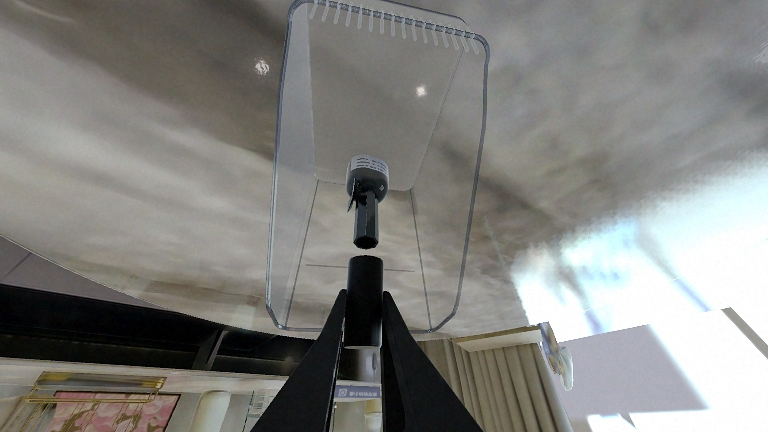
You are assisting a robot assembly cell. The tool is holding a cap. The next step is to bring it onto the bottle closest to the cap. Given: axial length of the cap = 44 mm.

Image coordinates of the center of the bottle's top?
(365, 242)
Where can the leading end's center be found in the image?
(366, 262)
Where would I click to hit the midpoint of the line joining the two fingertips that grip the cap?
(364, 296)
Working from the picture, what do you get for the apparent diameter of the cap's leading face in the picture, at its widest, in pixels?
35 px
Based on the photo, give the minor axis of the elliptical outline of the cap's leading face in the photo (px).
14 px
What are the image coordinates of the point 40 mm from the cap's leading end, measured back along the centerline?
(362, 338)
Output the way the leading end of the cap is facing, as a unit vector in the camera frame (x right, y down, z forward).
[0.00, -0.83, 0.55]
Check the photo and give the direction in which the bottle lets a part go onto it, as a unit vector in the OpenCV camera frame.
[-0.03, -0.76, 0.65]
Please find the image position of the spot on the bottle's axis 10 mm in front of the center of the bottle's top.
(365, 256)
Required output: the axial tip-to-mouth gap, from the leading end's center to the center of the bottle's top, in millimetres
14.1 mm
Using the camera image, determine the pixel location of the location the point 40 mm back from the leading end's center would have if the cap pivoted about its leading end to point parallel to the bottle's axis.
(364, 336)
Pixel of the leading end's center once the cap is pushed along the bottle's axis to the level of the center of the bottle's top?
(366, 242)
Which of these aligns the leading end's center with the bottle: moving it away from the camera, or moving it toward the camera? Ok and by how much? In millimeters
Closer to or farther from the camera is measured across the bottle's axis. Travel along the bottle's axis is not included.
away, 0.4 mm
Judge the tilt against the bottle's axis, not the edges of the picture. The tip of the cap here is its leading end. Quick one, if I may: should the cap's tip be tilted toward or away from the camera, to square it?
Away
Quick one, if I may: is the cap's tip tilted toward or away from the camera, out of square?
Toward
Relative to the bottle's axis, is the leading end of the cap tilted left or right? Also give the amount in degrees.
right, 1°
